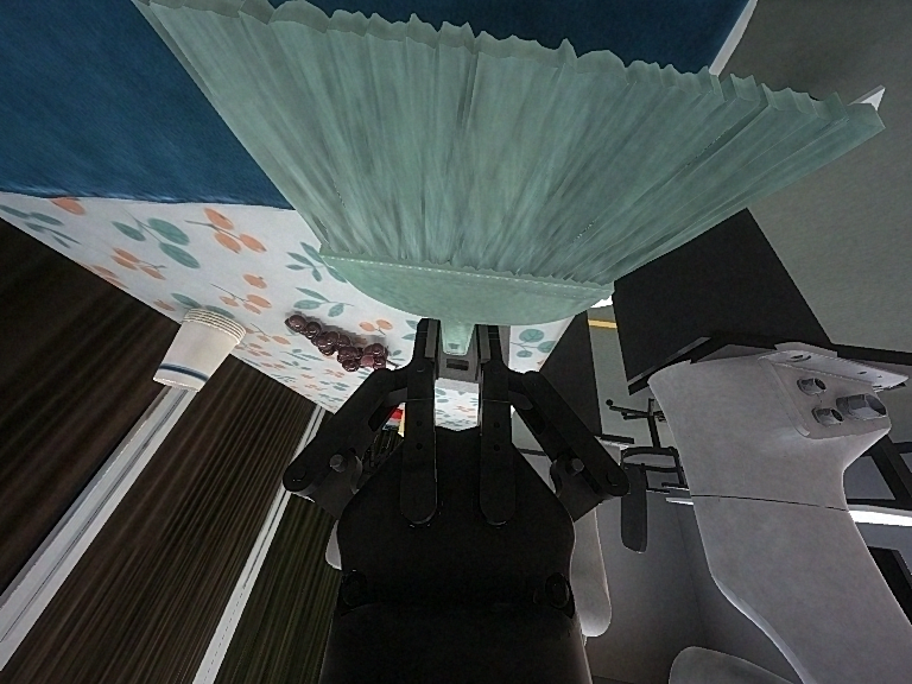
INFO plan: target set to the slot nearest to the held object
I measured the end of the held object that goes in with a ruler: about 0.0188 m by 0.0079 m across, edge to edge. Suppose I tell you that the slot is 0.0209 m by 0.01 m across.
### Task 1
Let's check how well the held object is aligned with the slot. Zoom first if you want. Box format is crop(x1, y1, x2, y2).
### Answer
crop(400, 280, 520, 400)
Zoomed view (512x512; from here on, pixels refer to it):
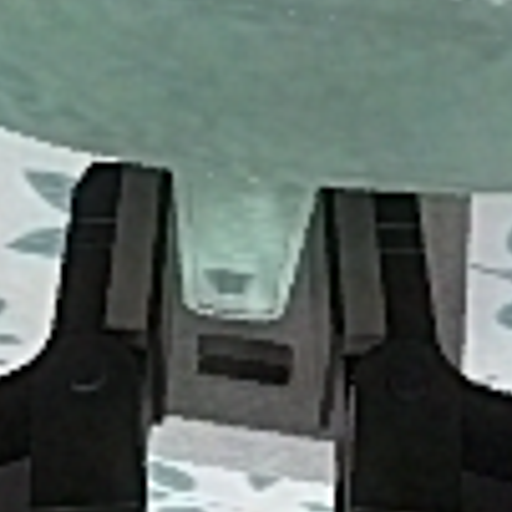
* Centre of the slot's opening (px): [244, 358]
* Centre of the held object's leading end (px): [234, 299]
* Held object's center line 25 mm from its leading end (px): [241, 261]
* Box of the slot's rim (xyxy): [193, 330, 295, 387]
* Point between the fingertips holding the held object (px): [245, 205]
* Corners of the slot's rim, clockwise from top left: [200, 330], [295, 345], [290, 387], [193, 372]
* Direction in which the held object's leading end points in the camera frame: [-0.05, 0.29, 0.95]
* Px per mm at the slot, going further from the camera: 4.2
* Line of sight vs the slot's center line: 24 degrees
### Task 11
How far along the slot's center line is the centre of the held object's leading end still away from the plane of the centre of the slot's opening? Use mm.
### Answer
Can't tell exactly from this far: roughly 7 to 32 mm. A closer look would settle it.
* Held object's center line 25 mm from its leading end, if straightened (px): [244, 235]
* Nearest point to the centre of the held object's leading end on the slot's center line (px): [255, 302]
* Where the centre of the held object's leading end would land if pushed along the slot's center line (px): [225, 356]
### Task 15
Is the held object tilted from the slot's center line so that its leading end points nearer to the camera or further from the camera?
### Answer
Further
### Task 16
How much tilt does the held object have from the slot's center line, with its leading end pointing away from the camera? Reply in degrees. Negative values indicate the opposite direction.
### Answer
11
